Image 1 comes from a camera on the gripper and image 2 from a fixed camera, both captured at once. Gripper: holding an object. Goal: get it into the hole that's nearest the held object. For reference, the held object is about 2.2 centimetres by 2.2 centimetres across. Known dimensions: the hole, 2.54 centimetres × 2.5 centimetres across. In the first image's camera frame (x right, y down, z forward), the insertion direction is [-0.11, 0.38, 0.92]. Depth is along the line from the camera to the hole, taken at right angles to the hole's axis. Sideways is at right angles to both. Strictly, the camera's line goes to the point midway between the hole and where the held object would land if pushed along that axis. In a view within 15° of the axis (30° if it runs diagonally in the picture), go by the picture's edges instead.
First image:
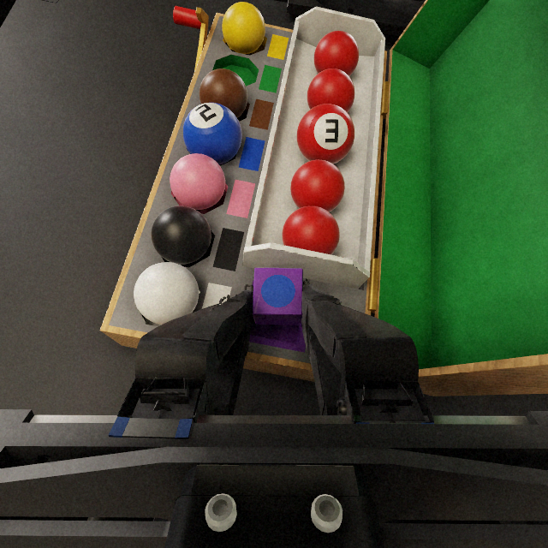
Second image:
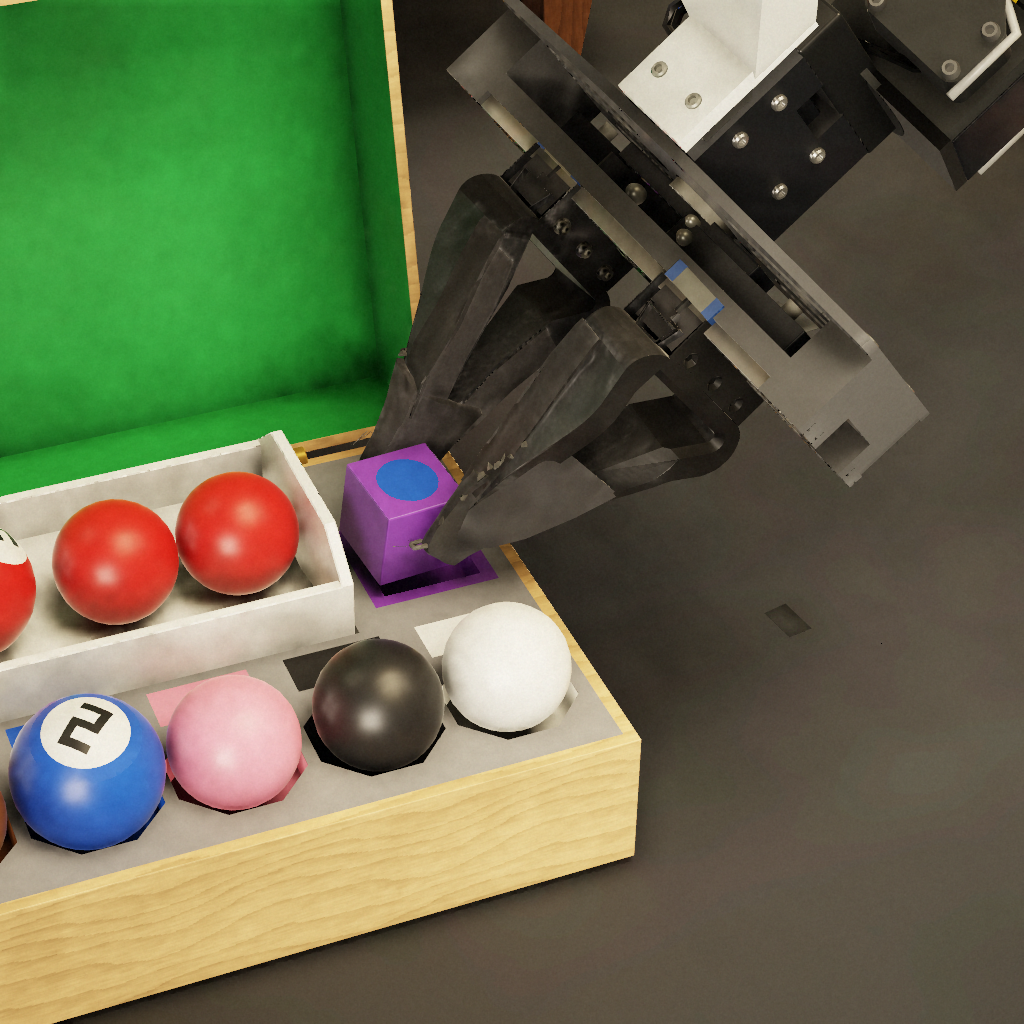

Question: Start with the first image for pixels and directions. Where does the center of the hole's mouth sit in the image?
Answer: [277, 315]
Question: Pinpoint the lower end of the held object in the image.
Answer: [278, 303]
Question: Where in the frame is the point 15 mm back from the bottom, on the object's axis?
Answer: [278, 295]
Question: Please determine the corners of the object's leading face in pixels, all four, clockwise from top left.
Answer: [257, 281], [300, 282], [300, 325], [255, 324]
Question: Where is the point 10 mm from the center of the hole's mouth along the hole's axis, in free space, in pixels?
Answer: [280, 309]
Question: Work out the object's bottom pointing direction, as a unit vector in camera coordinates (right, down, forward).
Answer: [0.02, 0.33, 0.94]
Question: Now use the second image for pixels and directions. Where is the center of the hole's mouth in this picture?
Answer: [414, 555]
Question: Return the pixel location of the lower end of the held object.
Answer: [398, 546]
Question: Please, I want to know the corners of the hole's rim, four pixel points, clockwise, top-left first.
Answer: [350, 536], [444, 515], [480, 574], [384, 596]
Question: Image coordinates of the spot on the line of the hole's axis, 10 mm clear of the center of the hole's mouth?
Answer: [414, 523]
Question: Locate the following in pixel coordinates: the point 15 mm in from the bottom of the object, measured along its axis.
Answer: [404, 501]
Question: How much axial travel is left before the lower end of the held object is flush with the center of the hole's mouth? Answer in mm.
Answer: 5 mm
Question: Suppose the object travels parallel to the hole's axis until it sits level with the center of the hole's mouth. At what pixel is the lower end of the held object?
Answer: [398, 562]
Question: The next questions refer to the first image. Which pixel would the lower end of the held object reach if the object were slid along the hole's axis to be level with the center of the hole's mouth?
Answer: [277, 306]
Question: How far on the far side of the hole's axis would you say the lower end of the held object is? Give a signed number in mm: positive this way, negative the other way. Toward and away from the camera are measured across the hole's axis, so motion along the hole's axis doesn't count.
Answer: 4
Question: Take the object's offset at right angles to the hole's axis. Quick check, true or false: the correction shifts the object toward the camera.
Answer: True
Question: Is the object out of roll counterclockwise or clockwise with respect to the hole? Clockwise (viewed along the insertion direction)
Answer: counterclockwise
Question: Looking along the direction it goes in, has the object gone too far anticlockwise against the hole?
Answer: Yes
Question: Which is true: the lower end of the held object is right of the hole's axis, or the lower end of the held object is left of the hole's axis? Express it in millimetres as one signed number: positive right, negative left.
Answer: -2
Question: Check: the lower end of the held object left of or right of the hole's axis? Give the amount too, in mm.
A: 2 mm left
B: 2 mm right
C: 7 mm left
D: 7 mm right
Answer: A
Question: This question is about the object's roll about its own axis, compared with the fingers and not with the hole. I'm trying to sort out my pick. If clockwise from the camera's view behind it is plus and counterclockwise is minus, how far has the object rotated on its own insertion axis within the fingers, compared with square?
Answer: 2°
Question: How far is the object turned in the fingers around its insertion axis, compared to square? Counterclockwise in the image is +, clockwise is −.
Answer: -2°
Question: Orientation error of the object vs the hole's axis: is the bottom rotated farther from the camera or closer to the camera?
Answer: farther
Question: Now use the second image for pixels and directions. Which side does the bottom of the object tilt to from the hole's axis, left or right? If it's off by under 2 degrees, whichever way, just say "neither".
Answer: left
